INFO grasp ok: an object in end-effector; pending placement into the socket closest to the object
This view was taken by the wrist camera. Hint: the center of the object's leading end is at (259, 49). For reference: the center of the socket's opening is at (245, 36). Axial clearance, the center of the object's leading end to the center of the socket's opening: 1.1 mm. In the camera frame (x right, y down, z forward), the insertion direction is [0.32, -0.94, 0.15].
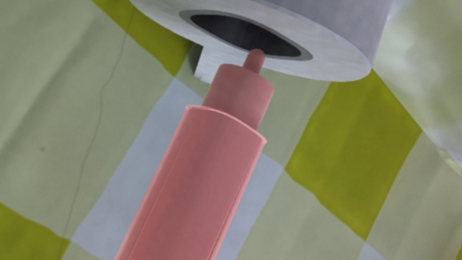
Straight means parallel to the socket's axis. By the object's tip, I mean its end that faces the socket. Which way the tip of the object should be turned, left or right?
It should be turned to the left.
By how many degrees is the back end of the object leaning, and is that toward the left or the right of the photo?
5°, toward the left.
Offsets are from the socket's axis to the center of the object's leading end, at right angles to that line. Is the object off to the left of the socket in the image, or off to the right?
It's off to the right.
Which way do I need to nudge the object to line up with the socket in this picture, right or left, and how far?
Left, 3 mm
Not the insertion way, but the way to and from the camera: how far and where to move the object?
2 mm closer to the camera
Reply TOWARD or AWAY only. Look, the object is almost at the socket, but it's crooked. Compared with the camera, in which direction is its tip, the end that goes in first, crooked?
AWAY
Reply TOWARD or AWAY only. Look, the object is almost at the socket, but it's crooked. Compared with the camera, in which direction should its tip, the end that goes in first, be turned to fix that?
TOWARD
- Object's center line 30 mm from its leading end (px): (194, 194)
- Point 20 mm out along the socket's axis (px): (210, 137)
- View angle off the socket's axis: 77°
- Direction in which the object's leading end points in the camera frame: [0.39, -0.88, 0.29]
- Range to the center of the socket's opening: 12.4 cm
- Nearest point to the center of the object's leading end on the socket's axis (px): (243, 42)
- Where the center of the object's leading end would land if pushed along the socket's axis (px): (261, 44)
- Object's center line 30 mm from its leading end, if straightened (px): (208, 201)
